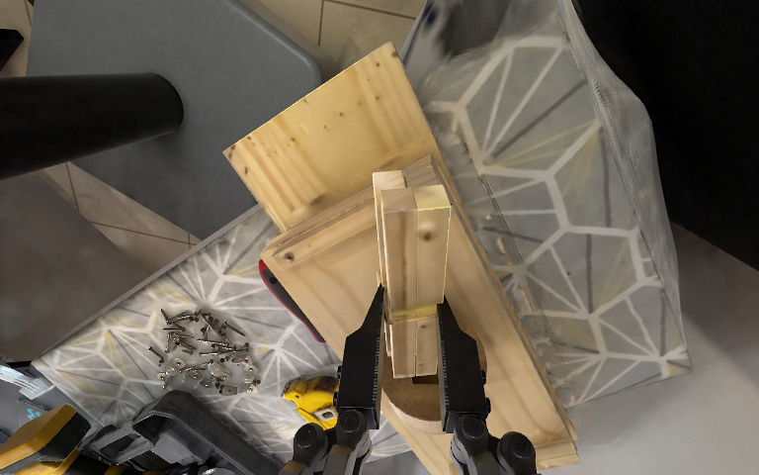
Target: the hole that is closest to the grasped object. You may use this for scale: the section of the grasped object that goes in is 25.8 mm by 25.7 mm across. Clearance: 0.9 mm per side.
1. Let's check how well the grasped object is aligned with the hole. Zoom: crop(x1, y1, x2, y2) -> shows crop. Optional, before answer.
crop(320, 220, 510, 410)
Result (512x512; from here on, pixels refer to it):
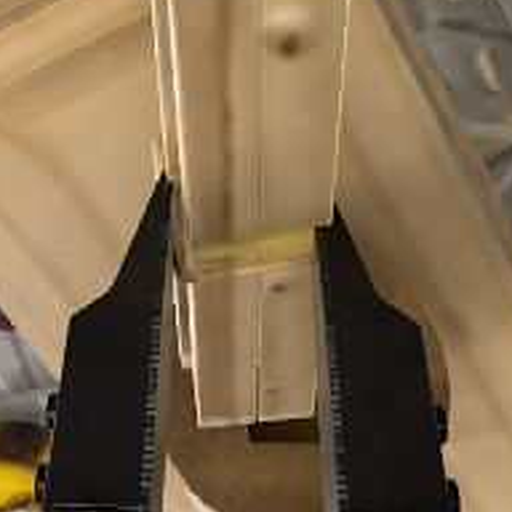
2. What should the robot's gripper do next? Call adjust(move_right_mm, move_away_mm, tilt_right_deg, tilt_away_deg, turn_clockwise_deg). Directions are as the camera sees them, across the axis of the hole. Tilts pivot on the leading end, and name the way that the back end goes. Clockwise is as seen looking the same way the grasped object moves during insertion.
adjust(10.8, -1.7, -7, -10, 8)
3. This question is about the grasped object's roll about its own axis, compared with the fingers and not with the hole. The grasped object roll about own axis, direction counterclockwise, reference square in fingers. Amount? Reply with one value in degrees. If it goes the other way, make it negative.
8
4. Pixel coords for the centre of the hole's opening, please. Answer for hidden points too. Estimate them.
[295, 376]
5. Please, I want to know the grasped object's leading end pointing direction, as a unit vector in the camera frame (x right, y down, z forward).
[0.06, 0.75, 0.66]
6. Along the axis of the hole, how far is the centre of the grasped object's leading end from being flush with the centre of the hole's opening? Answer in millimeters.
7.6 mm
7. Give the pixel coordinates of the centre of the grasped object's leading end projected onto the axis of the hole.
[294, 364]
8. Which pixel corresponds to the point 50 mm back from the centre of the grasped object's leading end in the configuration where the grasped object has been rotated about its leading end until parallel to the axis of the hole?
[216, 267]
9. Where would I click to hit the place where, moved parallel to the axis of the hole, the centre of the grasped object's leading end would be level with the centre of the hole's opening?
[245, 377]
